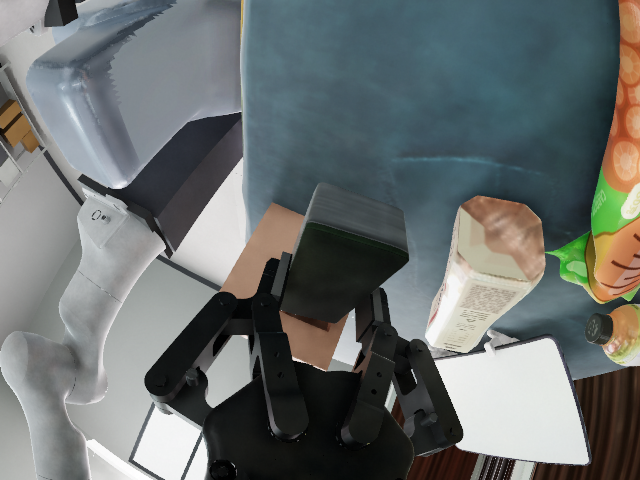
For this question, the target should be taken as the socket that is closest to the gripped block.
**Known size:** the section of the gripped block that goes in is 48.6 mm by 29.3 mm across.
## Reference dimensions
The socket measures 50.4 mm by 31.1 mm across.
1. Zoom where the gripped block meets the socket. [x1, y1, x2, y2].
[240, 230, 410, 400]
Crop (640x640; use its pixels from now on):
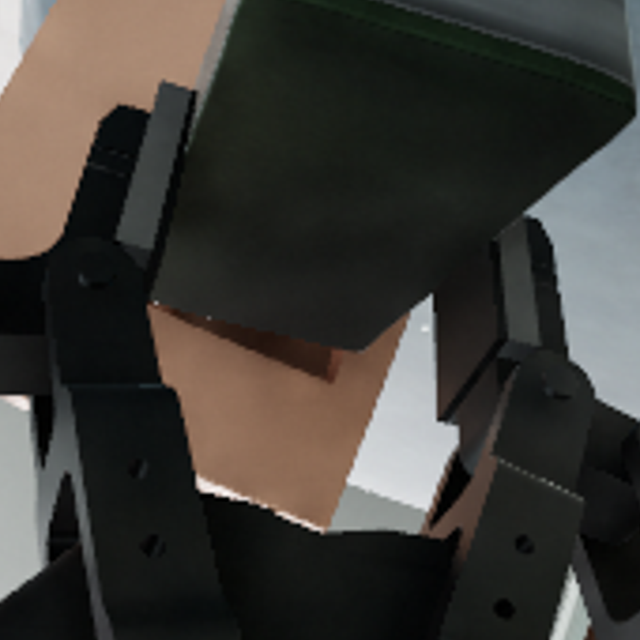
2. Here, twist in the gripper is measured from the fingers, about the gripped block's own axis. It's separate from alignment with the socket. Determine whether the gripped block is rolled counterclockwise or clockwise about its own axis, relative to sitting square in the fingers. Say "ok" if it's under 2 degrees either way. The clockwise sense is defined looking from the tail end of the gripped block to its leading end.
ok
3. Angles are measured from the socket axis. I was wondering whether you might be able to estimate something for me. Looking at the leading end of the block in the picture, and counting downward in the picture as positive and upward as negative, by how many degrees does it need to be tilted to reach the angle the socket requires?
-5°
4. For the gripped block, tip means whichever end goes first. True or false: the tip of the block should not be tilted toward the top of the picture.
False
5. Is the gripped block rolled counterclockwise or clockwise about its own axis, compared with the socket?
Counterclockwise
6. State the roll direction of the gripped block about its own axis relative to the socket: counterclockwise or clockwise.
Counterclockwise
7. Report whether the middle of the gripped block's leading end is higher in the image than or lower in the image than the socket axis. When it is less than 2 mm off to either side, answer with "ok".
ok
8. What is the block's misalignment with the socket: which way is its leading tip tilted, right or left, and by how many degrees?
Left, 3 degrees
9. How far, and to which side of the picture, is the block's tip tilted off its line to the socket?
3° to the left
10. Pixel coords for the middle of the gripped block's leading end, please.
[259, 265]
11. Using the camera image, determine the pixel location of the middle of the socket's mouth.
[250, 273]
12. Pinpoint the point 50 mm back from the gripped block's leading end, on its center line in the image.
[327, 166]
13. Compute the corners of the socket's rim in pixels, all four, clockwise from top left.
[172, 163], [381, 258], [331, 386], [111, 287]
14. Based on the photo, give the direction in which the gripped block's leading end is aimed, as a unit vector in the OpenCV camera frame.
[-0.26, 0.51, 0.82]
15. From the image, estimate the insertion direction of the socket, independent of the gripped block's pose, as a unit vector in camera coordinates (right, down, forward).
[-0.21, 0.45, 0.87]
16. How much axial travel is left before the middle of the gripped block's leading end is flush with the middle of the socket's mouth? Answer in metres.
Can't tell exactly at this size: probably 0.0000 to 0.0150 m. A closer look would settle it.
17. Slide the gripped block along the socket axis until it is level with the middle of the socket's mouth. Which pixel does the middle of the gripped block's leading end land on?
[253, 274]
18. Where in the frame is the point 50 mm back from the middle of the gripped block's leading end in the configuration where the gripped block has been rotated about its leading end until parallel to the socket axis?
[314, 187]
